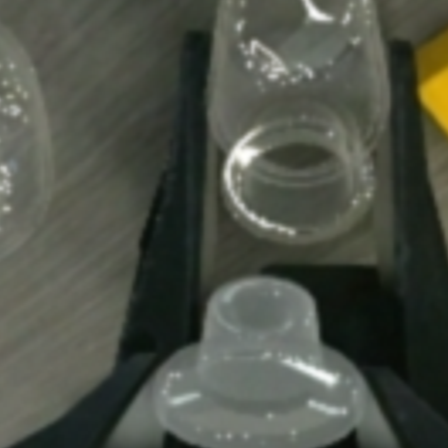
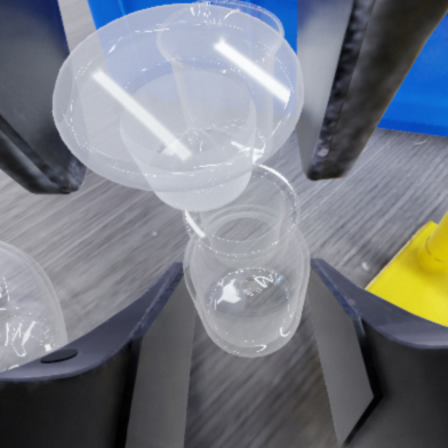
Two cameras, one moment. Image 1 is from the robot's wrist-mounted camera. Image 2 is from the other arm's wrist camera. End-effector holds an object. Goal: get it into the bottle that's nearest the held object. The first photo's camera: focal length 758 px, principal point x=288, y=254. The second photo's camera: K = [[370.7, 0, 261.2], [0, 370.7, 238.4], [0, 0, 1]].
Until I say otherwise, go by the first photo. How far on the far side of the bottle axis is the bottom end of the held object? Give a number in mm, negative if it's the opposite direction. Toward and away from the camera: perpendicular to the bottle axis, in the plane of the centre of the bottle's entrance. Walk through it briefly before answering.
The first photo: leading end at x=261, y=309, bottle at x=298, y=190
The second photo: leading end at x=200, y=167, bottle at x=240, y=204
Let g be the gap along the axis, d the offset away from the first photo's camera, and s the offset to the right in the first photo
s ≈ -7.1 mm
In the first photo it looks 23.6 mm out along the axis: 0.63 g + 0.78 d + 0.03 s = 23.6
In the second photo it looks 8.3 mm out along the axis: 0.61 g - 0.79 d - 0.03 s = 8.3
Solving: g = 25.8 mm, d = 9.7 mm
So: 9.7
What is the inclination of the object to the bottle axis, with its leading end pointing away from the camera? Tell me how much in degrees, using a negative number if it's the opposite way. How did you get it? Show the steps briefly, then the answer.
Leading end at x=261, y=309
20 mm back along its center line: x=259, y=398
If it were straight, that would be at x=258, y=392
The difference has a component of 5.9 px farther from the camera
At about 3.28 px/mm, that's 5.9 / 3.28 = 1.8 mm
Its tail end leans asin(1.8 / 20) = 5° that way, so its leading end points closer to the camera
So: -5
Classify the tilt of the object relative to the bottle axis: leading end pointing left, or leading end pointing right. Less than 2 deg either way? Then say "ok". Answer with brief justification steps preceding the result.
Leading end at x=261, y=309
20 mm back along its center line: x=259, y=398
If it were straight, that would be at x=258, y=392
The difference has a component of 0.9 px right
At about 5.55 px/mm, that's 0.9 / 5.55 = 0.2 mm
Its tail end leans asin(0.2 / 20) = 1° that way, so its leading end points left
So: ok
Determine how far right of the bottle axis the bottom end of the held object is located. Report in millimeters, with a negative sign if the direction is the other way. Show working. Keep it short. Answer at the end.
Leading end at x=261, y=309, bottle at x=298, y=190
Gap along the axis ≈ 25.7 mm
Pushed straight in, it lands at x=265, y=223
Its miss has a component of 32.3 px left
Scale that way ≈ 4.58 px/mm
Offset = 32.3 / 4.58 = 7.1 mm
So: -7.1
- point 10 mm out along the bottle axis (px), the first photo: x=298, y=221
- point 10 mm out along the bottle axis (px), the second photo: x=238, y=180
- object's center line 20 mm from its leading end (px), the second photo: x=181, y=88
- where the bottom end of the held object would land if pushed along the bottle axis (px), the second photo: x=215, y=235
